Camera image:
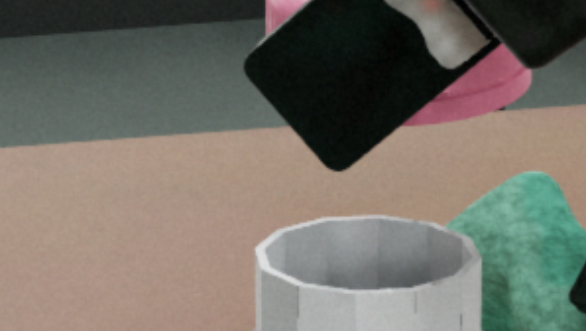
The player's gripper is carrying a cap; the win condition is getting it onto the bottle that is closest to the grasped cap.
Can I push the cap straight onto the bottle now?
Not yet. Swing the cap's rear end 4 deg away from the viewer, pivoting on its leading end. Move the cap 4.7 mm to the left and 8.2 mm toward the viewer. Then push it straight on.
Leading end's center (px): (399,77)
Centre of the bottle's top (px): (367,252)
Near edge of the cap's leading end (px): (400,126)
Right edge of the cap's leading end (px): (531,75)
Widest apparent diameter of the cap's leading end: 263 px
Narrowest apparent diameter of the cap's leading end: 94 px
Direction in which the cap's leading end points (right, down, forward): [0.03, 0.94, 0.35]
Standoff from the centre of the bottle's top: 25.4 mm
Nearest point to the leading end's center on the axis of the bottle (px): (367,92)
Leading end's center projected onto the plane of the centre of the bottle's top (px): (398,234)
